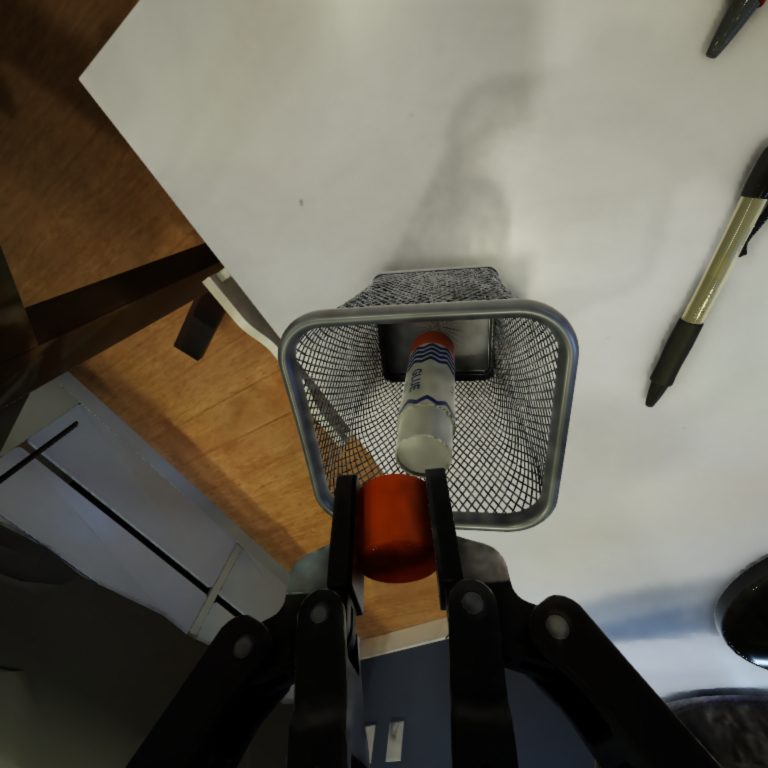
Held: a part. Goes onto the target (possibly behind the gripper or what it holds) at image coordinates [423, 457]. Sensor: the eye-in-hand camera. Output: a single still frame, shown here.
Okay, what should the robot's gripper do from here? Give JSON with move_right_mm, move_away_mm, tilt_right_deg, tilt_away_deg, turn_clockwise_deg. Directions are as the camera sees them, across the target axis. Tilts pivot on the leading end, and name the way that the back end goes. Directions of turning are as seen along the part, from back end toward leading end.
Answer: {"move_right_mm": 8.5, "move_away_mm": 1.3, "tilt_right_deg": -10, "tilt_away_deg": -8, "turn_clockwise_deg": 0}

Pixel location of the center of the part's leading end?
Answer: [395, 497]

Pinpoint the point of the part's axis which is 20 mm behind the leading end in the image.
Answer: [397, 551]

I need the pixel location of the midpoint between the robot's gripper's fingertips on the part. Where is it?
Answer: [394, 487]

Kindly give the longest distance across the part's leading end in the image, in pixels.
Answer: 76 px

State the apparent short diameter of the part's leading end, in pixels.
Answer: 45 px

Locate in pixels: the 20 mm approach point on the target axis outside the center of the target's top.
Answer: [419, 493]

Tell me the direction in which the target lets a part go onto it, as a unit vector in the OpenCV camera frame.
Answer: [0.15, -0.51, 0.85]

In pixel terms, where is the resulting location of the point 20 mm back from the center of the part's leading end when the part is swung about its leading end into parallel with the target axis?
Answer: [387, 545]

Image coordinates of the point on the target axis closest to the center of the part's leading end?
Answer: [418, 503]

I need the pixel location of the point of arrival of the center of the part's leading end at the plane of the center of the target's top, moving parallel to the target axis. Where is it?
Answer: [402, 451]
